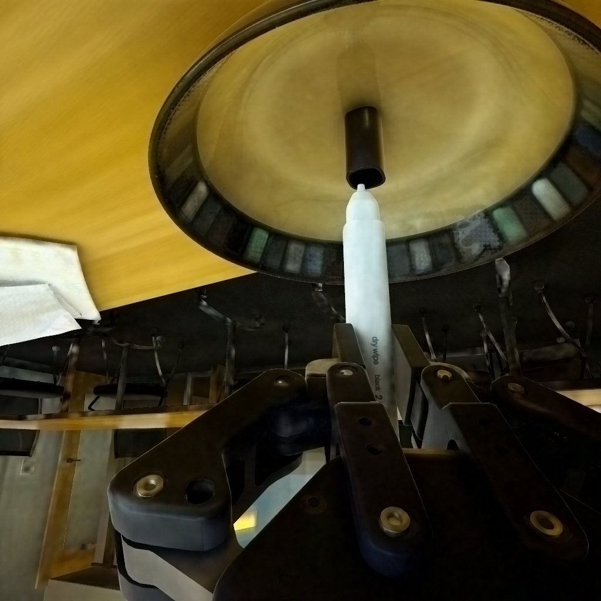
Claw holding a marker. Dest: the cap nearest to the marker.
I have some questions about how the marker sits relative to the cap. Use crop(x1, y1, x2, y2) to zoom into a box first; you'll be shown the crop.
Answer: crop(300, 130, 430, 260)
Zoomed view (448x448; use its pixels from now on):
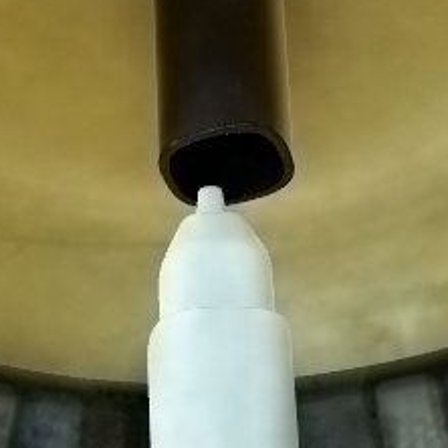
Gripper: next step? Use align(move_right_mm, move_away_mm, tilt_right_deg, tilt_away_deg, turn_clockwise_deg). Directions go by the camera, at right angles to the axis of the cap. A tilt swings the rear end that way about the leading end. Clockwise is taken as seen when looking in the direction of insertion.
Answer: align(2.4, 2.0, 0, 4, 0)
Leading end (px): (209, 189)
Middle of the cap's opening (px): (226, 168)
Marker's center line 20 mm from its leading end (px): (216, 313)
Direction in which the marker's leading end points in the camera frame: [0.01, -0.92, 0.40]
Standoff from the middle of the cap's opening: 4.6 mm
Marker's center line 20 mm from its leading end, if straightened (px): (216, 319)
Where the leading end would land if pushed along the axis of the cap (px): (208, 161)
